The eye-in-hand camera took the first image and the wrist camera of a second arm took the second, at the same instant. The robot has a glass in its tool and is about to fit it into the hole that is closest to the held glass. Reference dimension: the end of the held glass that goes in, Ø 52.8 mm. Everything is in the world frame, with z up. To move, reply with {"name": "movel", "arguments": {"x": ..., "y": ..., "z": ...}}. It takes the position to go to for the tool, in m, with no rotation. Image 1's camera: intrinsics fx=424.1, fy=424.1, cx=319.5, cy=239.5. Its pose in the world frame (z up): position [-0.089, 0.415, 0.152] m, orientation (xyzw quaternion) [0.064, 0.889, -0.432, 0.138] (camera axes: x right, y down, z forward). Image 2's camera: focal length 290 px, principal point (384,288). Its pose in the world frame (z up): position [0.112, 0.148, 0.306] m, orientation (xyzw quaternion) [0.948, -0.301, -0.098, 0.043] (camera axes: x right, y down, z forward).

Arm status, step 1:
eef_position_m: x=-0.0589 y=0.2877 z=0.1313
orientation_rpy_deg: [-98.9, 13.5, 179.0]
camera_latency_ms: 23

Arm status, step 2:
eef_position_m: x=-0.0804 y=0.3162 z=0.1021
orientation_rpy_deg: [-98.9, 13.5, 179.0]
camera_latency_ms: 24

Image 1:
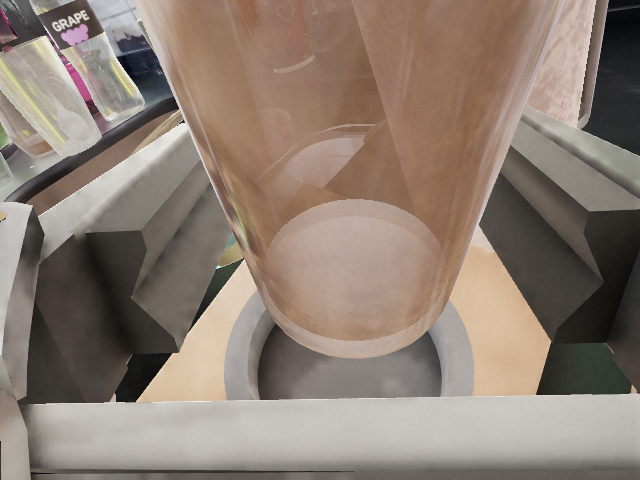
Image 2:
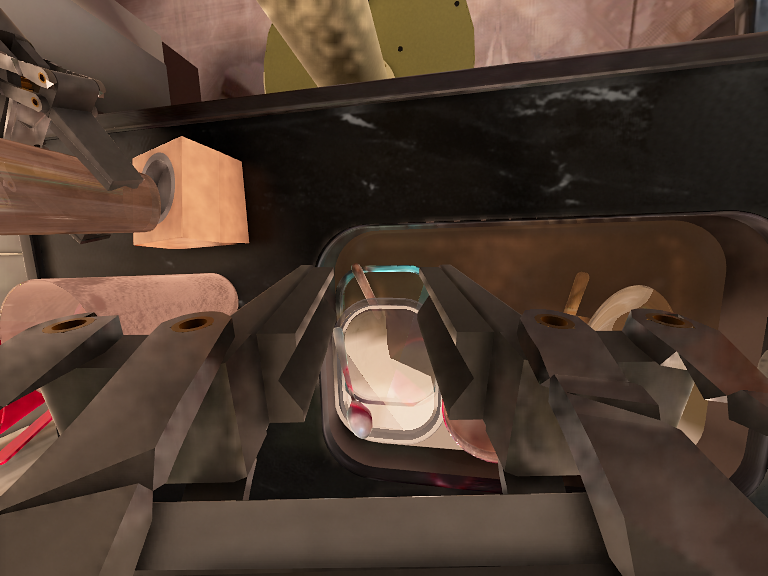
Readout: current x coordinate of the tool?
-0.0804 m
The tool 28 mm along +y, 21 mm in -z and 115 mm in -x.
{"name": "movel", "arguments": {"x": -0.1954, "y": 0.3442, "z": 0.0811}}
